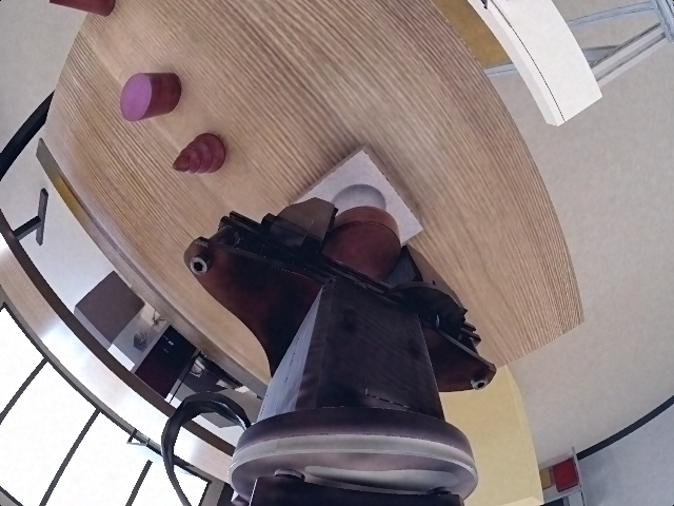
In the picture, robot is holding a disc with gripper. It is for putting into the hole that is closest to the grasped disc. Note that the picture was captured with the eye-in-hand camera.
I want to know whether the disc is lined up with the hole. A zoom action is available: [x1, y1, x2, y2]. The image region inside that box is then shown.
[280, 120, 450, 290]
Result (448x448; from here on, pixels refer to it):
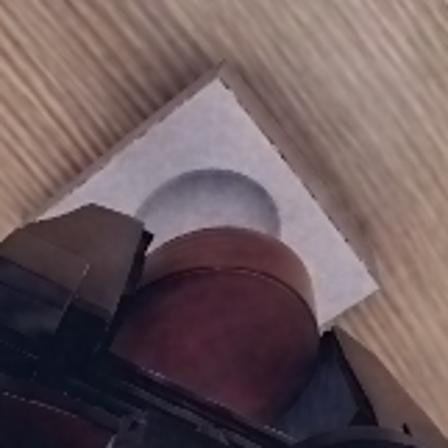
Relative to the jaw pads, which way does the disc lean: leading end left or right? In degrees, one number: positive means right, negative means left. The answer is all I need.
0
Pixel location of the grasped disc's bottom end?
(210, 315)
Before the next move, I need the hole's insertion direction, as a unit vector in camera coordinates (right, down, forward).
[0.15, -0.50, 0.85]
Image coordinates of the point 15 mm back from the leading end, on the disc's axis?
(204, 356)
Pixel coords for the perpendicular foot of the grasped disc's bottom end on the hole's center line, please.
(173, 354)
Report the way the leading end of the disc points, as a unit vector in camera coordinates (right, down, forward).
[0.13, -0.51, 0.85]
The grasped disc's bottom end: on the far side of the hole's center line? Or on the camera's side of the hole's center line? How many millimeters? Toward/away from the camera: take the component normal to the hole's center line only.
camera's side, 10.2 mm
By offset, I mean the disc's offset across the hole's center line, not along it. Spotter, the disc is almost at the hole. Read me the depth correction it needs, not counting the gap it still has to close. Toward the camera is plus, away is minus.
-10.2 mm
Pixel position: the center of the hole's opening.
(202, 238)
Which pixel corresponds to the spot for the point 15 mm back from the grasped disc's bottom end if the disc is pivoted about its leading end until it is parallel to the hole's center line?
(203, 356)
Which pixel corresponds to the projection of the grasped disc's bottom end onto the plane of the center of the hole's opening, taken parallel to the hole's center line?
(230, 208)
